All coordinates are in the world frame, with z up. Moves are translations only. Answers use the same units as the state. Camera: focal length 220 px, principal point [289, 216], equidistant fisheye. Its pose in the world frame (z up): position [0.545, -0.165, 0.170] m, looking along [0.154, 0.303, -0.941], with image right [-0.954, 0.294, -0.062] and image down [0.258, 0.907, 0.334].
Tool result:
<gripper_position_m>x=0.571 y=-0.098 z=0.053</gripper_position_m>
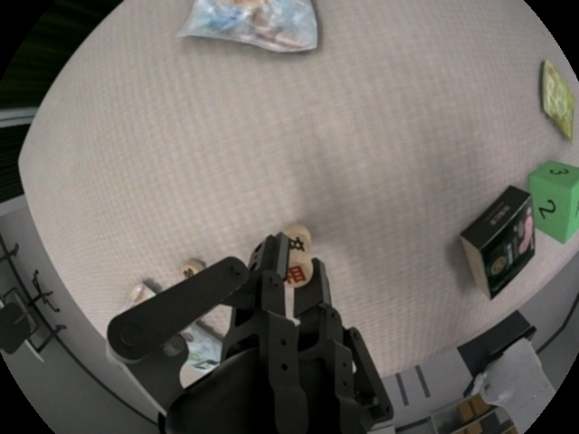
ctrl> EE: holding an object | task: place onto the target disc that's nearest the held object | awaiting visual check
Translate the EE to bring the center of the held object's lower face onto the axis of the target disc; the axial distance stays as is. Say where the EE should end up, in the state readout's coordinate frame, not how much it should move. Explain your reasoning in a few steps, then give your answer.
Now at x=0.571 y=-0.098 z=0.053
Move by x=0.001 y=0.004 z=0.000
x: 0.571 + 0.001 = 0.572
y: -0.098 + 0.004 = -0.094
z: 0.053 + 0.000 = 0.053
Final answer: x=0.572 y=-0.094 z=0.053
